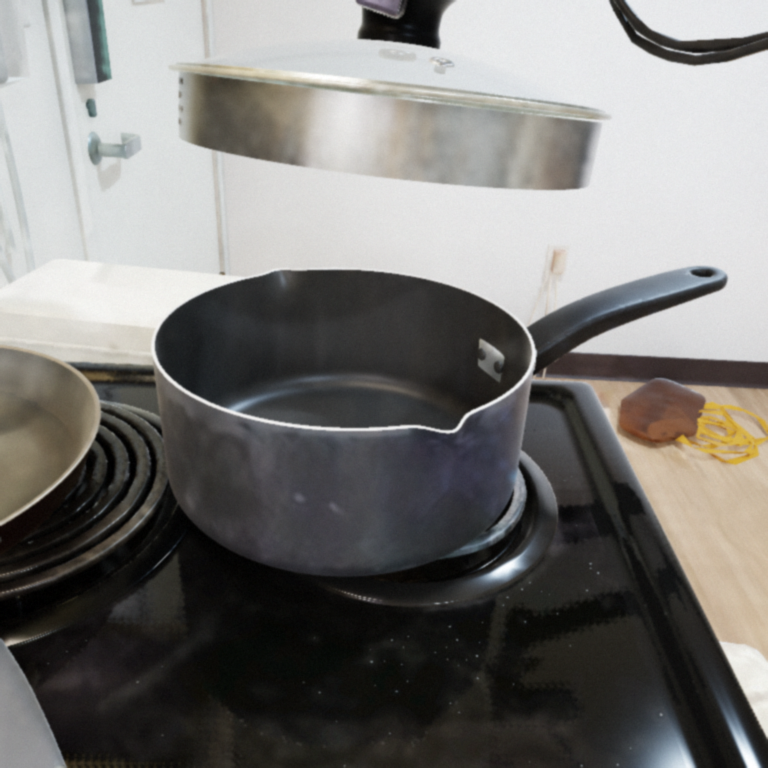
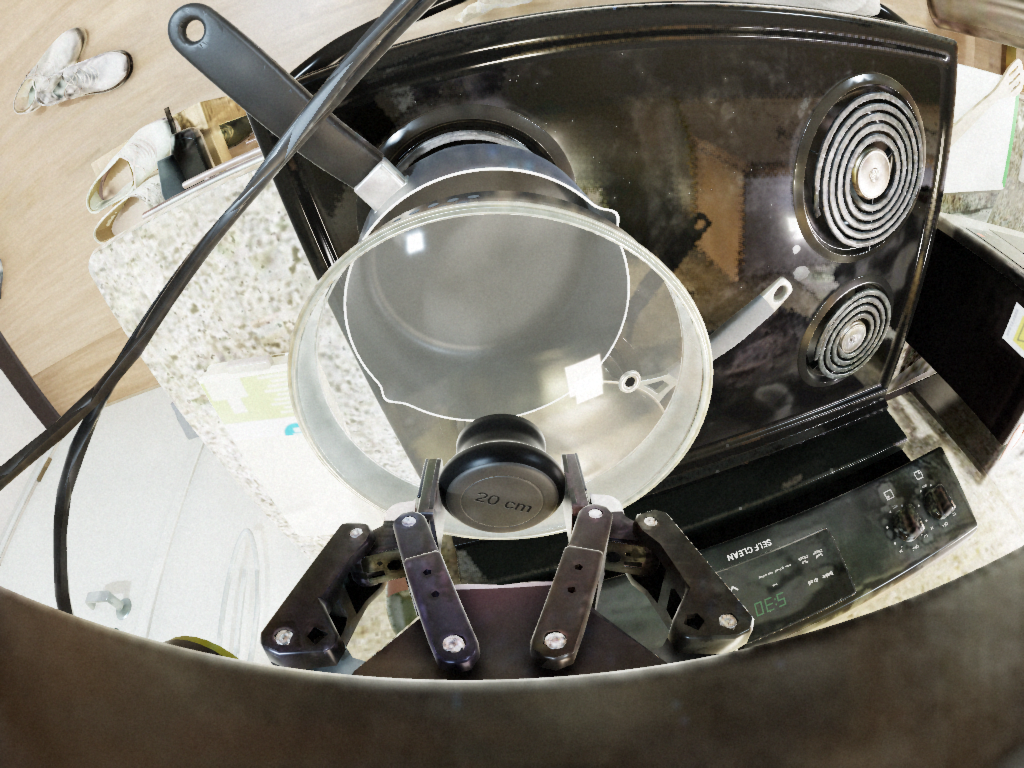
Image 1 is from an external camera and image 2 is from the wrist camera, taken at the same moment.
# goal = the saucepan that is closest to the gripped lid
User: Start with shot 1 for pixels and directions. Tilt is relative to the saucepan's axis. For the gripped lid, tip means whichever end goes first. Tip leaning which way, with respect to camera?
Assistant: Toward the camera.
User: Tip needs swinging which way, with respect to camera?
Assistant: Away from the camera.
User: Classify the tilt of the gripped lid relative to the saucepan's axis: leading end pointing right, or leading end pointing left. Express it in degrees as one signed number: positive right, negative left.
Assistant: -4
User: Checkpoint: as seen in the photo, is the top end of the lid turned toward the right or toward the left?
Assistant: right
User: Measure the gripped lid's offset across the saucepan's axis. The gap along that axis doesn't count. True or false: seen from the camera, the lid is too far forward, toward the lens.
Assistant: False
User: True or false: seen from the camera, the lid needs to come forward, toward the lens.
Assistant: True
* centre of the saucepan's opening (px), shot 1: (345, 332)
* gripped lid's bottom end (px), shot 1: (386, 157)
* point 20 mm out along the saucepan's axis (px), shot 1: (345, 298)
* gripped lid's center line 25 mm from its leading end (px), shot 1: (392, 103)
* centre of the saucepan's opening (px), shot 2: (491, 313)
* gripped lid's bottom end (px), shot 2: (499, 378)
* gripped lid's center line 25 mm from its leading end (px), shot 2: (500, 409)
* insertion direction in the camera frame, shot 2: [-0.16, -0.63, 0.76]
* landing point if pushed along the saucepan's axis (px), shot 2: (480, 292)
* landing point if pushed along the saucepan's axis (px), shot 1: (378, 331)
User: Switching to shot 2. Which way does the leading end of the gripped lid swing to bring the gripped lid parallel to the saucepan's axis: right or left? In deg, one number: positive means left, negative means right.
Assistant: +7
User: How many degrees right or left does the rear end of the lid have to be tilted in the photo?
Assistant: 7° right.
